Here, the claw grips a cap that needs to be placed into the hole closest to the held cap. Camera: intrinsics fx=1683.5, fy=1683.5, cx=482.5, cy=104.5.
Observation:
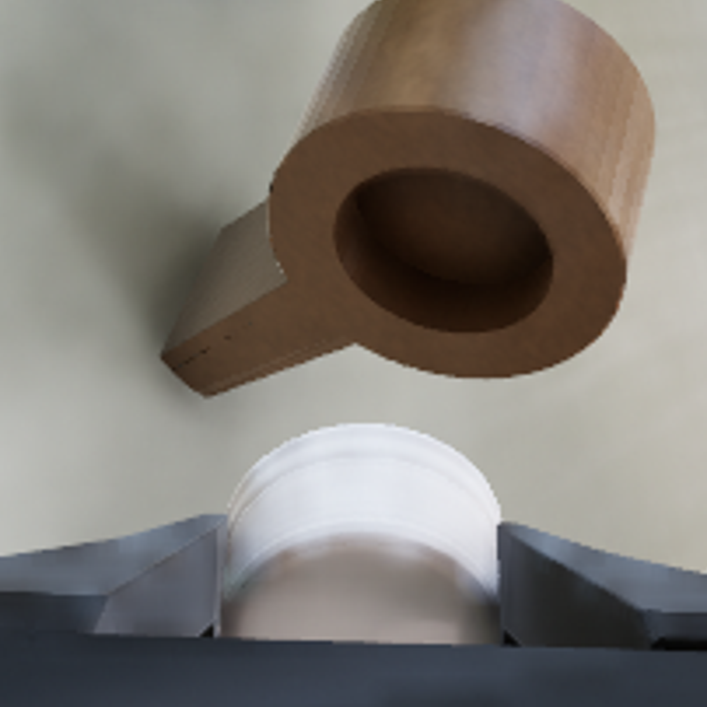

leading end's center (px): [364, 535]
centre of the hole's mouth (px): [442, 253]
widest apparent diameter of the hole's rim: 225 px
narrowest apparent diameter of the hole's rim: 158 px
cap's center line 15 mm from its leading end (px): [361, 629]
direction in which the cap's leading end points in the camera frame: [-0.05, -0.43, 0.90]
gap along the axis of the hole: 55.8 mm
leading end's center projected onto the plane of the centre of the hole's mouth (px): [471, 209]
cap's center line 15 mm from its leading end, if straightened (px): [326, 649]

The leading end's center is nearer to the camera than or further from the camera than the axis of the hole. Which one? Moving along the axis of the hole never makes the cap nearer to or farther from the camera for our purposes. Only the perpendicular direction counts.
nearer

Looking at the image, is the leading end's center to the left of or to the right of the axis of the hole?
right

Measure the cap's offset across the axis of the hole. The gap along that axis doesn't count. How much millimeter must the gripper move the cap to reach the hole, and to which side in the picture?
1.9 mm to the left

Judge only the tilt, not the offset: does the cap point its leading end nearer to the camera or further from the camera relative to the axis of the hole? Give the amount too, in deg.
further, 17°

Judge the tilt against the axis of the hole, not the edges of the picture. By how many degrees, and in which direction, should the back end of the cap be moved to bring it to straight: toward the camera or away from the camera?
17°, away from the camera

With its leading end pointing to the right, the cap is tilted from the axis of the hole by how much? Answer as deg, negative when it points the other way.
-11

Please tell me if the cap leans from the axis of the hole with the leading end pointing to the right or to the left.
left
